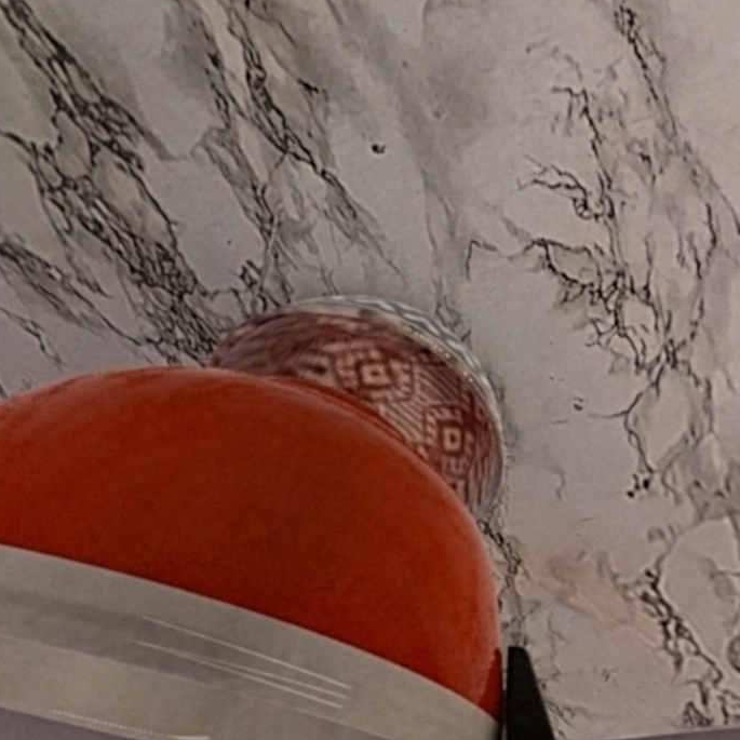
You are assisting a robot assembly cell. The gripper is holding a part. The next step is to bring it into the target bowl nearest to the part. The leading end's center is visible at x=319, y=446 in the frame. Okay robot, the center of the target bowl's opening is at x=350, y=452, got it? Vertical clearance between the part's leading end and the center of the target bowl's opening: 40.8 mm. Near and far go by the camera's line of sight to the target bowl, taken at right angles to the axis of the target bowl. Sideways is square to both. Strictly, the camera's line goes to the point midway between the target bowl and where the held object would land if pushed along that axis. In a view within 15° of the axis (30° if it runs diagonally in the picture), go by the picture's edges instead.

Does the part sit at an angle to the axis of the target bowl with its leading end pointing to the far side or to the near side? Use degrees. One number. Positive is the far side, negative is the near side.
-15
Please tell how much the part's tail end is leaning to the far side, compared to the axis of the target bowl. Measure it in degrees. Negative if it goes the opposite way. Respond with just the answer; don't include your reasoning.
15
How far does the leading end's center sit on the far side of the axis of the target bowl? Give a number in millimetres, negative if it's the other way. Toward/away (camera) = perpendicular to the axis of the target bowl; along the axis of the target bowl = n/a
-35.2
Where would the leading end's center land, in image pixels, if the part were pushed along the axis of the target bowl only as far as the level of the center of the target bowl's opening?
x=372, y=376
